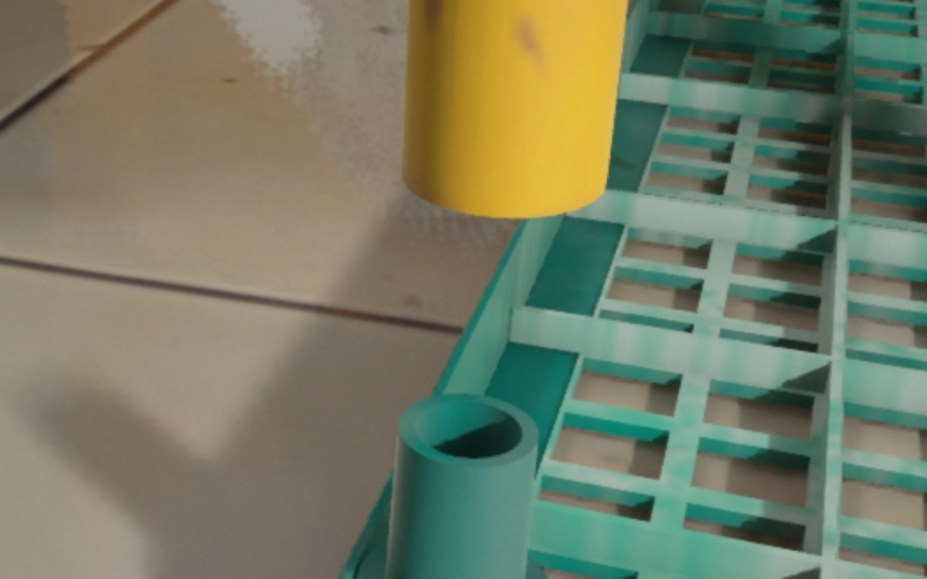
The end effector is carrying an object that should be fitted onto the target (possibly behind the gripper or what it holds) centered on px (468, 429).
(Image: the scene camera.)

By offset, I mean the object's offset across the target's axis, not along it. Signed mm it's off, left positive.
-1.1 mm

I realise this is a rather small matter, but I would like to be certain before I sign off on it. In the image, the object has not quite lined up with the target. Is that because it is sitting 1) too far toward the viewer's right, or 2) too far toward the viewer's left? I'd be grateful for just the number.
1

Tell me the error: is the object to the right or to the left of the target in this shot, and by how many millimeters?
To the right, 1.1 millimeters

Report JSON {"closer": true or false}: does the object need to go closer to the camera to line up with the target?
{"closer": false}

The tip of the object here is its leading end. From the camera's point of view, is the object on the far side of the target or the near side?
The near side

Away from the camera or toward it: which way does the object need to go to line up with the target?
away
